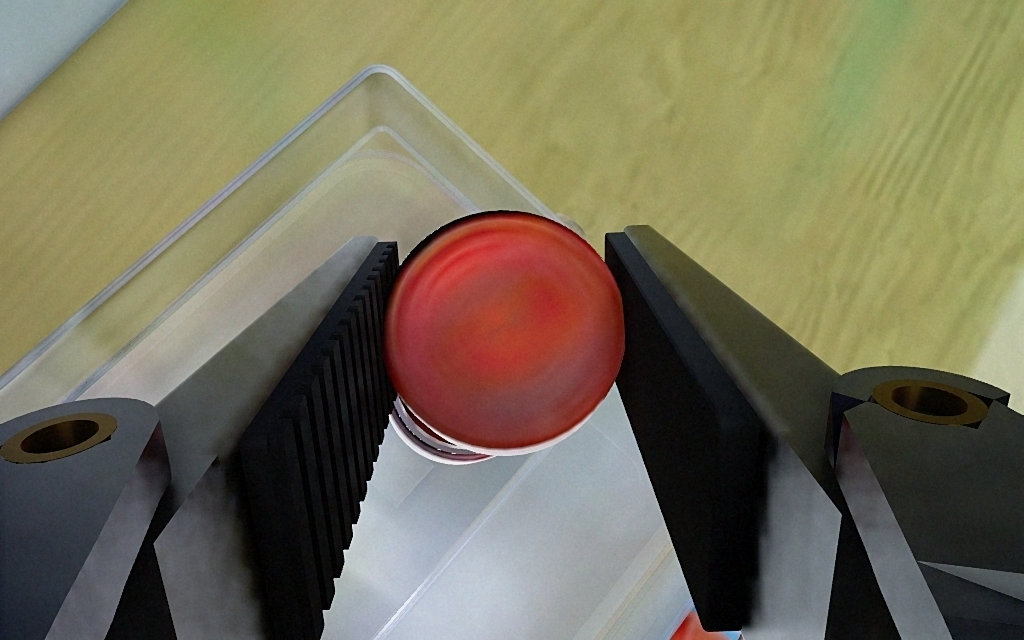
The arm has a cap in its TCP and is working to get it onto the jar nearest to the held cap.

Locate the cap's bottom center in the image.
(504, 341)

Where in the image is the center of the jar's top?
(470, 371)

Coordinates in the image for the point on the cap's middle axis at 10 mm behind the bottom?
(503, 327)

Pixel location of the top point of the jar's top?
(471, 298)

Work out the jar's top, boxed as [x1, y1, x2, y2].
[394, 298, 543, 446]

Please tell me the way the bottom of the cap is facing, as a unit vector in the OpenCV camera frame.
[0.01, 0.23, 0.97]

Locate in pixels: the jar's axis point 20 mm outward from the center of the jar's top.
(482, 352)

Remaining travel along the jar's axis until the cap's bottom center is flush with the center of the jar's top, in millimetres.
Can't tell exactly from nearly end-on: about 18 to 32 mm. A side view would help.

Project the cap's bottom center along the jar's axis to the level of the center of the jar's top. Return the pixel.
(483, 369)

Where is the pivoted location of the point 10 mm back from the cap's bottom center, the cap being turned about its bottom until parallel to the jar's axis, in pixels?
(515, 327)

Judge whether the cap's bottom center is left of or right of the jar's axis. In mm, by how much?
right, 2.5 mm

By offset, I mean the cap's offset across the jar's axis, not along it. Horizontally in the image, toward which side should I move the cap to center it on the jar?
The left.

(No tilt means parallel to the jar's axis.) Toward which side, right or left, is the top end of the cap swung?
left
